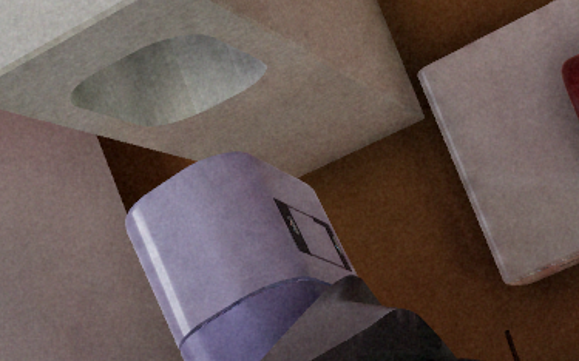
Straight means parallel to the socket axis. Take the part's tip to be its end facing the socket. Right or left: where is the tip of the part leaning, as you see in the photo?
left
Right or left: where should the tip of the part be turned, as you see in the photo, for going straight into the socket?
right
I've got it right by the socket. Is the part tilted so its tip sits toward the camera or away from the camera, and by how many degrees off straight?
Tip away from the camera, 10°
